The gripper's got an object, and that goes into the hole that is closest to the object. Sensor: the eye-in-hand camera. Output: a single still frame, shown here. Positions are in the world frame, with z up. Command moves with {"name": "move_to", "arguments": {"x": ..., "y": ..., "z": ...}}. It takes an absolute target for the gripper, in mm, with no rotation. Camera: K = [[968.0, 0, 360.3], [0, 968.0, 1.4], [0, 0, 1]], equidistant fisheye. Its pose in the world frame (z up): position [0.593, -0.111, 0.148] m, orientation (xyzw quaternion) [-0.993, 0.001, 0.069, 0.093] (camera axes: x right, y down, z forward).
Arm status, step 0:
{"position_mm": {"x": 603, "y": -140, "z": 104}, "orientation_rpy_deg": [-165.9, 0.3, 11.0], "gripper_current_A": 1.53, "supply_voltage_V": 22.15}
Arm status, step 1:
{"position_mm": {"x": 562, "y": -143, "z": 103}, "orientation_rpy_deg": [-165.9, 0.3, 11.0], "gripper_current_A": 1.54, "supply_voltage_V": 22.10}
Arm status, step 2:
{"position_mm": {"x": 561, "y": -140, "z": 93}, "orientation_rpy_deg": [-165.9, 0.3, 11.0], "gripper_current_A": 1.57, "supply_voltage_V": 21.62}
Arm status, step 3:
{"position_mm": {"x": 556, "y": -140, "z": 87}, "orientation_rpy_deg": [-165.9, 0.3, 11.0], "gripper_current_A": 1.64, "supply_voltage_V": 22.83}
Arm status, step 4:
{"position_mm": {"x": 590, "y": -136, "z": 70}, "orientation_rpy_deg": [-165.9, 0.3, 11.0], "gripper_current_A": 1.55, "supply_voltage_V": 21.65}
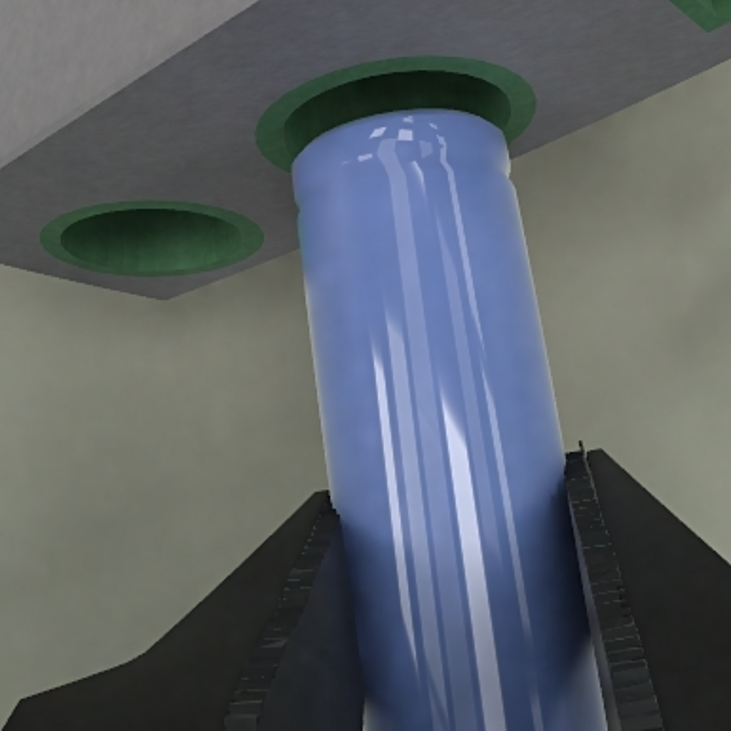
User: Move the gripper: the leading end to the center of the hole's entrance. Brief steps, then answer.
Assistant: Now at {"x": 590, "y": -136, "z": 70}
Move by {"x": 0, "y": 2, "z": -3}
x: 590 + 0 = 590
y: -136 + 2 = -134
z: 70 - 3 = 67
=> {"name": "move_to", "arguments": {"x": 590, "y": -134, "z": 67}}

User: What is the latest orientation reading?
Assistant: [-165.9, 0.3, 11.0]
